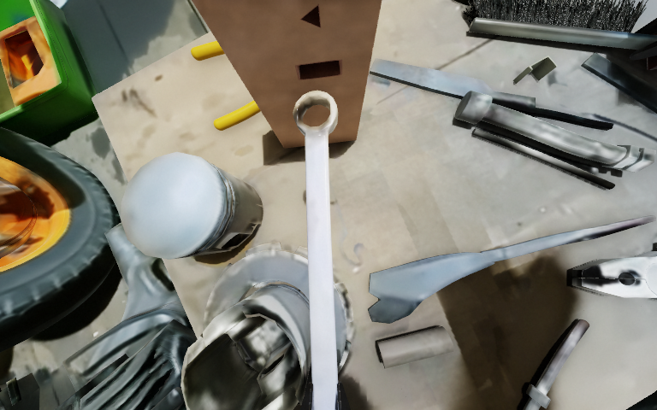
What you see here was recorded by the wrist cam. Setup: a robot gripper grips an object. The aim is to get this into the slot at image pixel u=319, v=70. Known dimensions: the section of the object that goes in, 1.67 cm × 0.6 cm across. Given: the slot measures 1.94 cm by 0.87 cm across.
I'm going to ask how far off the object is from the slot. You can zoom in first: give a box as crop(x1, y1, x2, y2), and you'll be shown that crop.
crop(130, 0, 480, 350)
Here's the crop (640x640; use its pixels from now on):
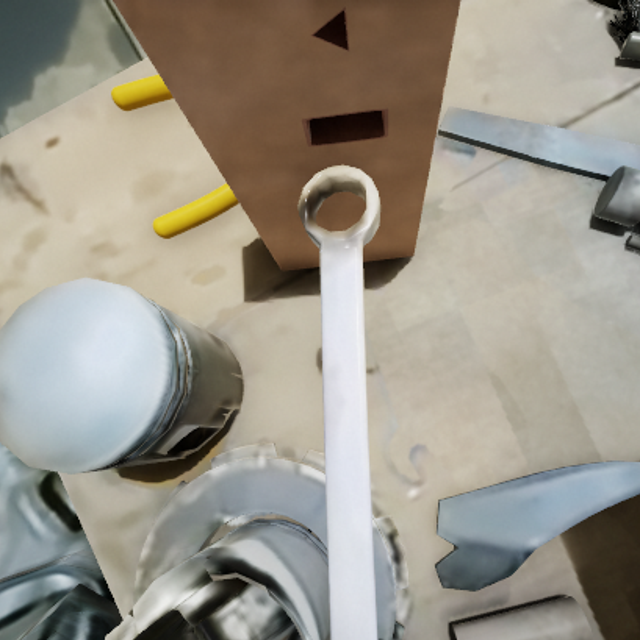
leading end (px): (339, 173)
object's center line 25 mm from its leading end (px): (343, 289)
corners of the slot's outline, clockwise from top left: (305, 119), (384, 109), (384, 136), (311, 146)
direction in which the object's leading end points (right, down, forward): [-0.03, -1.00, 0.09]
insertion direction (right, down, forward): [-0.10, -0.98, 0.15]
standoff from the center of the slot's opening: 23 mm
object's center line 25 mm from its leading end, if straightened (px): (350, 286)
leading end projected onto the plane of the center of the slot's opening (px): (330, 80)

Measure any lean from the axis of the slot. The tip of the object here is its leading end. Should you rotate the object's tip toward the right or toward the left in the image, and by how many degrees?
Toward the left, 4°

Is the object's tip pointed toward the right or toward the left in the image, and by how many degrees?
Toward the right, 4°

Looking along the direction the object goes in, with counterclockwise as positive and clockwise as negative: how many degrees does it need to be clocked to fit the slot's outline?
-4°

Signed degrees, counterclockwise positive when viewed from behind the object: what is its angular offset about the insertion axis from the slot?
+4

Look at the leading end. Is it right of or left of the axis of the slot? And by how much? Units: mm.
3 mm left

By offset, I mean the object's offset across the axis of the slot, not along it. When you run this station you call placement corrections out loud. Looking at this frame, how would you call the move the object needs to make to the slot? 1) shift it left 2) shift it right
2

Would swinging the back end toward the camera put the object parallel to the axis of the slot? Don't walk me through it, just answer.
yes

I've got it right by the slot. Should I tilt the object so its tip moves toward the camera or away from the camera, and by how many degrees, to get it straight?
Tip away from the camera, 3°

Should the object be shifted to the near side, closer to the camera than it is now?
No

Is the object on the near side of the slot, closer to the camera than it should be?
Yes
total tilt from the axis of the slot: 5°
